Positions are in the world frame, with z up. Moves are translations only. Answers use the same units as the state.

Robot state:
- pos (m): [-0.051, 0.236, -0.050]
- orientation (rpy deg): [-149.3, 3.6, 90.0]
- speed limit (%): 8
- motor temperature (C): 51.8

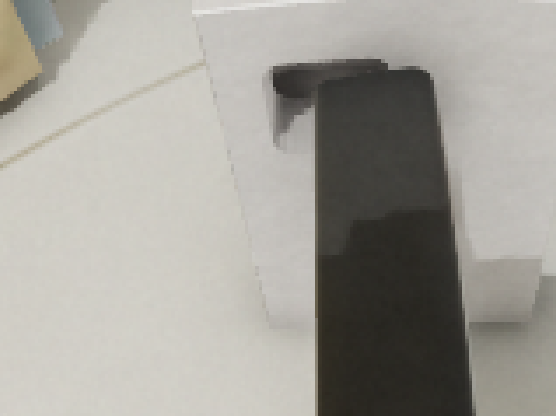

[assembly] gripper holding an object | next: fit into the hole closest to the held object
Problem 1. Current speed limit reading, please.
8%
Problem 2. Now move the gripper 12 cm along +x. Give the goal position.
[0.069, 0.236, -0.050]
